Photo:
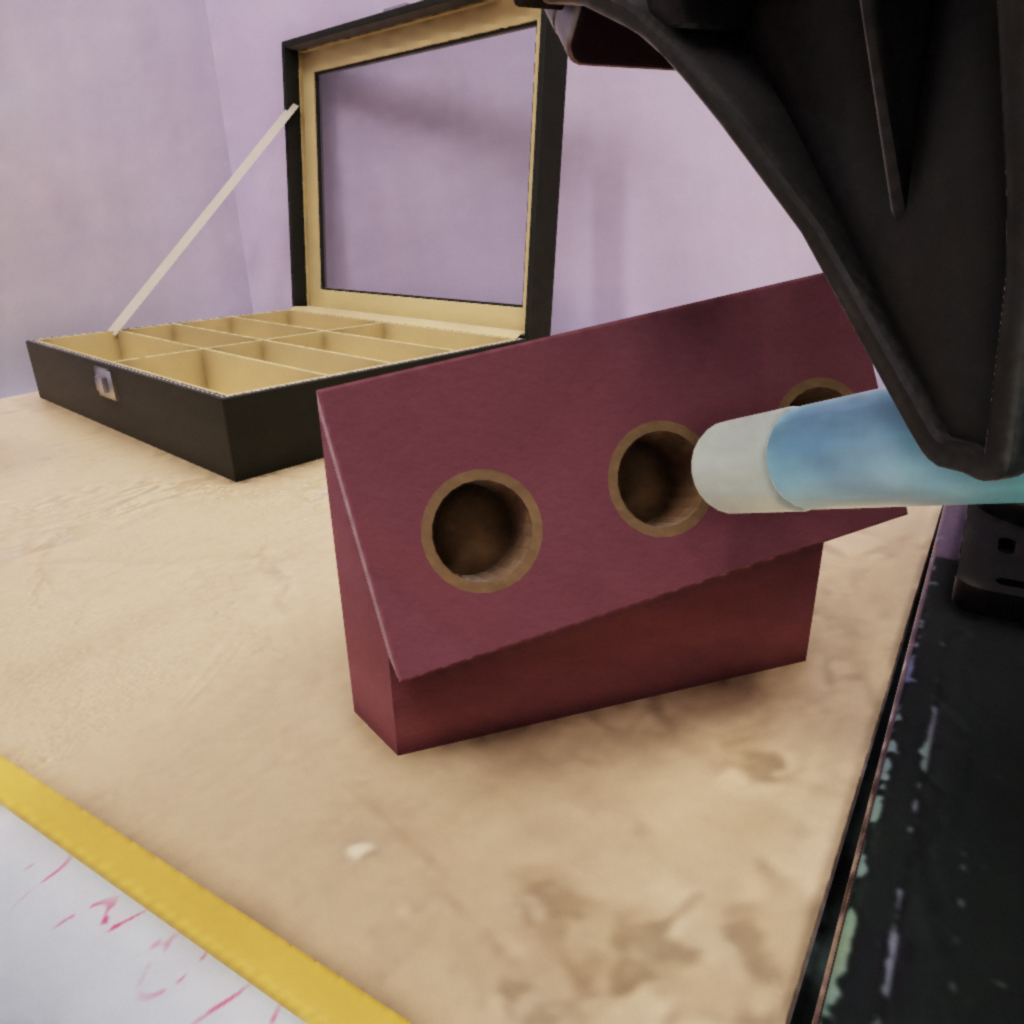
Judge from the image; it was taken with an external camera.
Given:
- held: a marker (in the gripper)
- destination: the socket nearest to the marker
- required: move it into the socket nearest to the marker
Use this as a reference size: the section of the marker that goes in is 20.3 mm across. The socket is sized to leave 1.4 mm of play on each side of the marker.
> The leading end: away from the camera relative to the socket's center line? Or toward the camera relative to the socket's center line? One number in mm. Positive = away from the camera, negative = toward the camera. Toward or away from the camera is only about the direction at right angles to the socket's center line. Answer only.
7

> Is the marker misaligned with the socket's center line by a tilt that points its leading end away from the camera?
No

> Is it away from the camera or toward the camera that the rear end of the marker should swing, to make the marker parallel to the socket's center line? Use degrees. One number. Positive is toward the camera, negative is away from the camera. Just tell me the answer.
6
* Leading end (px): (726, 467)
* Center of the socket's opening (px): (662, 478)
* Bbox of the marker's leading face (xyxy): [688, 422, 764, 512]
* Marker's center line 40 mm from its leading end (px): (868, 450)
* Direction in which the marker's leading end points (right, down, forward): [-0.33, 0.02, 0.94]
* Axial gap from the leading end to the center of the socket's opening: 18 mm
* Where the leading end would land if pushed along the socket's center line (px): (689, 472)
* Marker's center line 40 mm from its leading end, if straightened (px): (849, 454)
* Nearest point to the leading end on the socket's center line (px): (697, 475)
